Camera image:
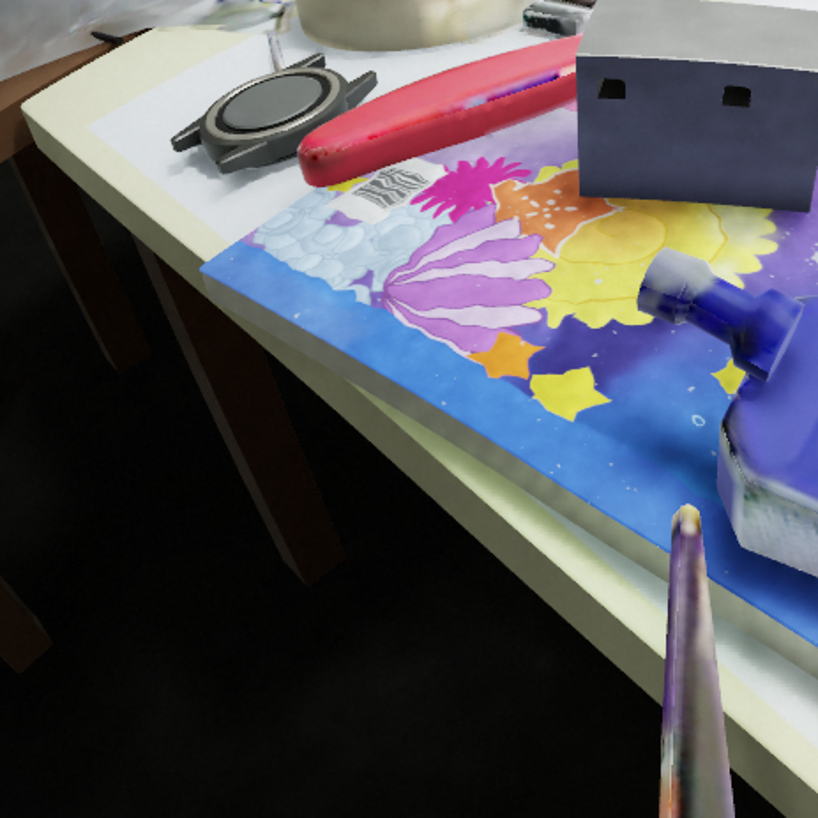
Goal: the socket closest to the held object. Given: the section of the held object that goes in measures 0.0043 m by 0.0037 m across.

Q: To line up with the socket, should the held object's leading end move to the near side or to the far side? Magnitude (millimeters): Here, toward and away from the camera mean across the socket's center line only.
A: 6.8 mm to the far side

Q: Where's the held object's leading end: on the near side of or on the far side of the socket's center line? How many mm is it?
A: 6.8 mm to the near side

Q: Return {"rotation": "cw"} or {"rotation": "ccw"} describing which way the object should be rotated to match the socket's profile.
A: {"rotation": "ccw"}

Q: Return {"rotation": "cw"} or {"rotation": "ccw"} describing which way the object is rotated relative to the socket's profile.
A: {"rotation": "cw"}

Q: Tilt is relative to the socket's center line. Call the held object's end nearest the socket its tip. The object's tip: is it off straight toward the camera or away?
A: Toward, by 13°.

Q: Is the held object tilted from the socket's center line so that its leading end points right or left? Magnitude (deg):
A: 7 deg left

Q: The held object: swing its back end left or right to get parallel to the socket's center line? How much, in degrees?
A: 7 deg left

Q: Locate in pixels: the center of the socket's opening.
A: (736, 96)

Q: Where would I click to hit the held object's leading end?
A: (686, 507)

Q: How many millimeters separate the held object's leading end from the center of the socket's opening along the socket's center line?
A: 111.1 mm

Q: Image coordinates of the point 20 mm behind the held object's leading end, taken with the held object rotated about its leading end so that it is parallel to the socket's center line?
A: (673, 650)

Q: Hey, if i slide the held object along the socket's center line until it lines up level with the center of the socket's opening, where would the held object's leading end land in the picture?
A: (736, 66)
